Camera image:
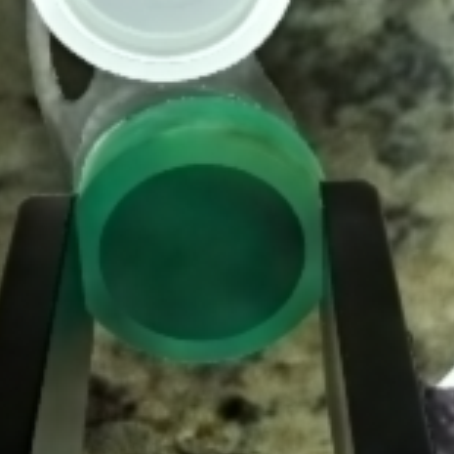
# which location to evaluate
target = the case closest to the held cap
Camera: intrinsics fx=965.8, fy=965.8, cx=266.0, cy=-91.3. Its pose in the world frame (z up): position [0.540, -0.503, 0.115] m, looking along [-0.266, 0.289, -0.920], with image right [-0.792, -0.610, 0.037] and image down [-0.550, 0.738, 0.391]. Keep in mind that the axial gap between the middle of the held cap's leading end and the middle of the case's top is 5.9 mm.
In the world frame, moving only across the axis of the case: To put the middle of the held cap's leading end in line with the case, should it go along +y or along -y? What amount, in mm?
3 mm +y

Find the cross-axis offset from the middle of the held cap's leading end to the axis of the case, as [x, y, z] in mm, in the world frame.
[2.0, 3.3, 0.0]

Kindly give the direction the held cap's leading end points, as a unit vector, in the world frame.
[-0.06, 0.10, -0.99]

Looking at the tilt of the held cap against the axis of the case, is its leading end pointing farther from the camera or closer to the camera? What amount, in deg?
7 deg farther

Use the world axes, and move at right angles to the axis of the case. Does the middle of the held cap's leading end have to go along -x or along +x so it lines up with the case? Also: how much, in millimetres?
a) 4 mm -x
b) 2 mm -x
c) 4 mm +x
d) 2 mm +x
d

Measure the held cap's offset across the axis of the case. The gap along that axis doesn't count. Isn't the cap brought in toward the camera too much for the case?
Yes

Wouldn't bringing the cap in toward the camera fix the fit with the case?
No
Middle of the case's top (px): (176, 187)
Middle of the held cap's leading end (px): (203, 208)
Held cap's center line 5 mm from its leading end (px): (203, 233)
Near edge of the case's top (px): (181, 99)
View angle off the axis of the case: 39 deg
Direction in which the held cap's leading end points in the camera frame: [-0.06, -0.28, 0.96]
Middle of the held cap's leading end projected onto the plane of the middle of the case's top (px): (204, 178)
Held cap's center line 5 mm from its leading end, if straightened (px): (202, 237)
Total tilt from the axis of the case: 7 deg
